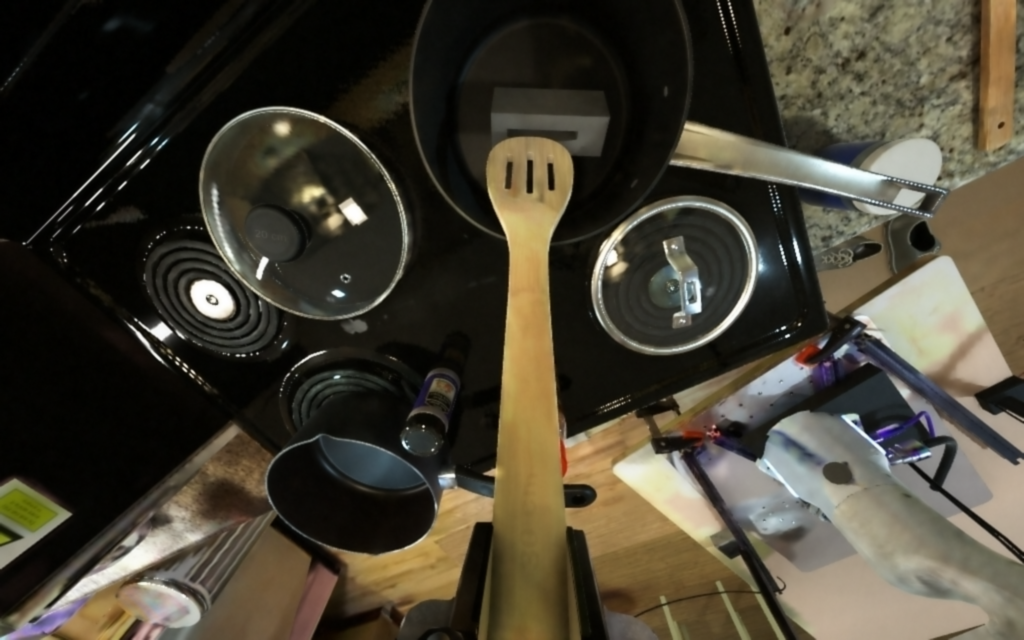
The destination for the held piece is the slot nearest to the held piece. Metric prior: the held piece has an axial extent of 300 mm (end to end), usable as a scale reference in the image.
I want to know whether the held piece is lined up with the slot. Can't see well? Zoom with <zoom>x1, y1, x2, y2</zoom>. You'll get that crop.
<zoom>370, 80, 630, 340</zoom>
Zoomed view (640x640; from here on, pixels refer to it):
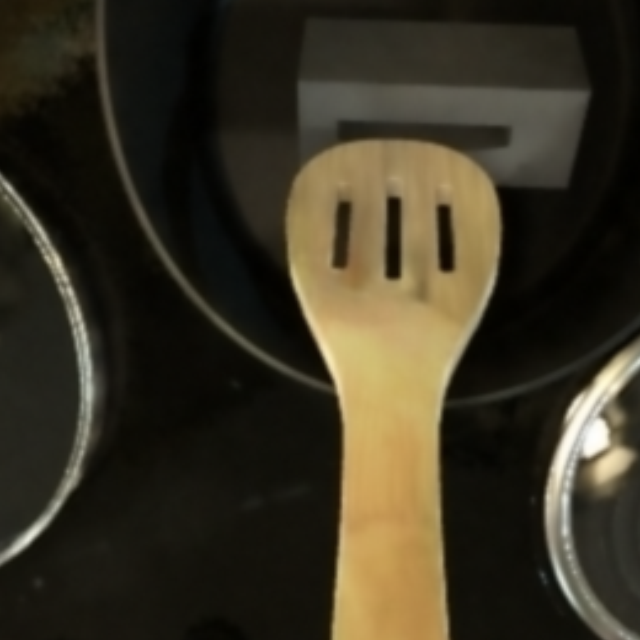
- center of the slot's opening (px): [423, 137]
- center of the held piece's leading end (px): [395, 147]
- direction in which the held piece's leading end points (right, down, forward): [0.04, -0.83, 0.56]
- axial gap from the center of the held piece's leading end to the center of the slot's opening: 0.0128 m
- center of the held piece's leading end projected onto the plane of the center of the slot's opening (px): [395, 125]

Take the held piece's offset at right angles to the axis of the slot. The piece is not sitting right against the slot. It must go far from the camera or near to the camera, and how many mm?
Far from the camera, by 4.1 mm.

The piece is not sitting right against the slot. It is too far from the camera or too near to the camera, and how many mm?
Too near to the camera, by 4.1 mm.

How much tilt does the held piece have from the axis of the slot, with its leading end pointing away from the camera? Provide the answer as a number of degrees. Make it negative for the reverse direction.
0
